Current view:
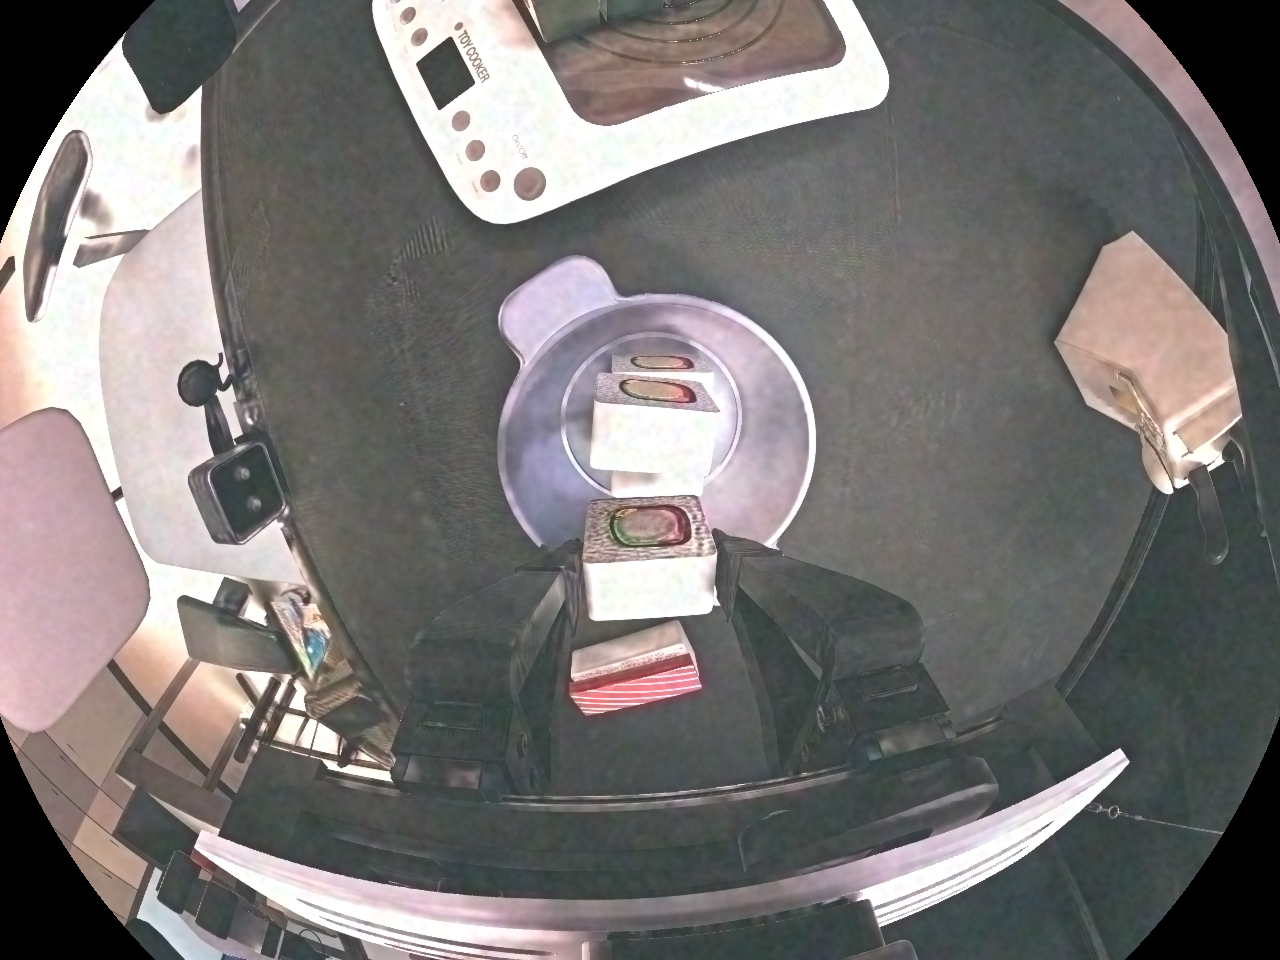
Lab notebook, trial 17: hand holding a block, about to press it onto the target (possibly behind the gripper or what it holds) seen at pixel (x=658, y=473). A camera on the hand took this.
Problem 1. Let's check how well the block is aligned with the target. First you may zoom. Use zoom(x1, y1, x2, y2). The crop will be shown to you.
zoom(510, 390, 740, 620)
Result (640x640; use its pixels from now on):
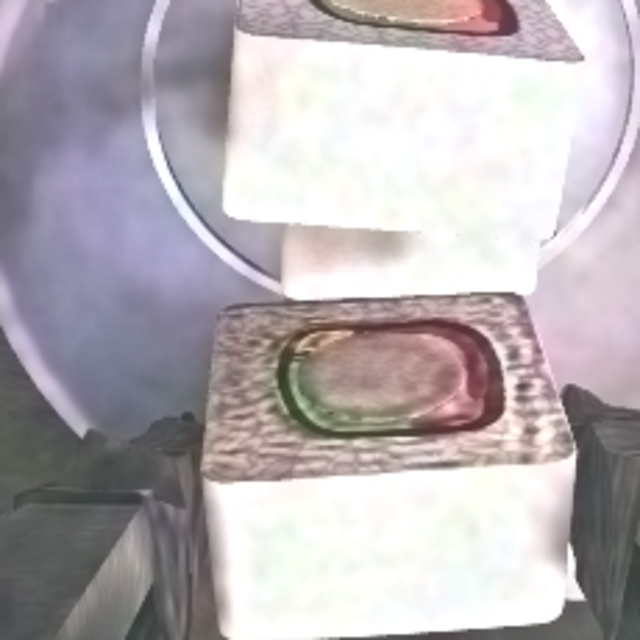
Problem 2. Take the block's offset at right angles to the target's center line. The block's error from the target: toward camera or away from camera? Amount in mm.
Away from camera, 5.4 mm.
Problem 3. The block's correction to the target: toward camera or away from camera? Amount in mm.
Toward camera, 5.4 mm.
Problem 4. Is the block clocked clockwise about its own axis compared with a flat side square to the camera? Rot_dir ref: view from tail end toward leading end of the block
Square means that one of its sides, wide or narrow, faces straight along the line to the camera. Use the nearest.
Yes
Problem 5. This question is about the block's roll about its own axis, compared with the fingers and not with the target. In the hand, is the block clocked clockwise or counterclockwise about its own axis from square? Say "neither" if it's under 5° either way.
neither
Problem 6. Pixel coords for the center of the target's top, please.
(414, 232)
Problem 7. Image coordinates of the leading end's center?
(372, 370)
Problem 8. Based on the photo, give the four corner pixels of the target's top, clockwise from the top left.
(283, 164), (545, 160), (535, 296), (286, 302)
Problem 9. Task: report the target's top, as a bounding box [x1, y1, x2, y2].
[283, 160, 545, 302]
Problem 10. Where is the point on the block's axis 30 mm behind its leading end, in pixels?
(392, 516)
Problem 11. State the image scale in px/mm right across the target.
7.1
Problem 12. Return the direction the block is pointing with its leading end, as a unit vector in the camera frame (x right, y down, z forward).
[-0.06, -0.44, 0.90]
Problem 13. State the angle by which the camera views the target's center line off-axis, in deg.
26°
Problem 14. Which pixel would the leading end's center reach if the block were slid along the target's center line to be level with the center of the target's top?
(360, 276)
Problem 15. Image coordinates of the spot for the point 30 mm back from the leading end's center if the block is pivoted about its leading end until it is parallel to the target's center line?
(391, 518)
